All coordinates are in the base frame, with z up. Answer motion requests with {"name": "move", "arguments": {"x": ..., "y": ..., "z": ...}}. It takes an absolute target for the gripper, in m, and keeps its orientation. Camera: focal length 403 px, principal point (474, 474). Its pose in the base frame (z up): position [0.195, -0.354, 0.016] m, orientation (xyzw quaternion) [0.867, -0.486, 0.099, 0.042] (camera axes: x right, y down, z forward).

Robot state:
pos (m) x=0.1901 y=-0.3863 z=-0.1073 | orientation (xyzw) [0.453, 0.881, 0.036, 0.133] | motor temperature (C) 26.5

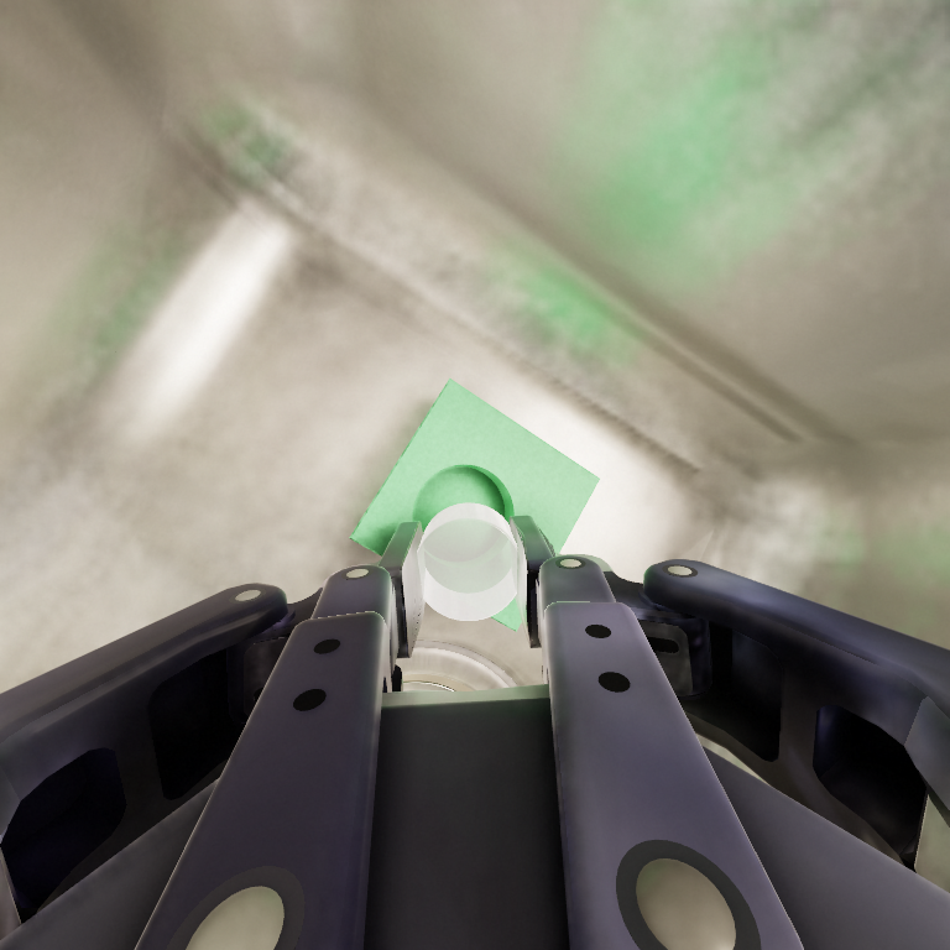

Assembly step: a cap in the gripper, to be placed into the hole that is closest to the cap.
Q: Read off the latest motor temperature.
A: 26.5 C

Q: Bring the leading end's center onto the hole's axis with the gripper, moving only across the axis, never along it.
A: {"name": "move", "arguments": {"x": 0.1984, "y": -0.3809, "z": -0.1073}}
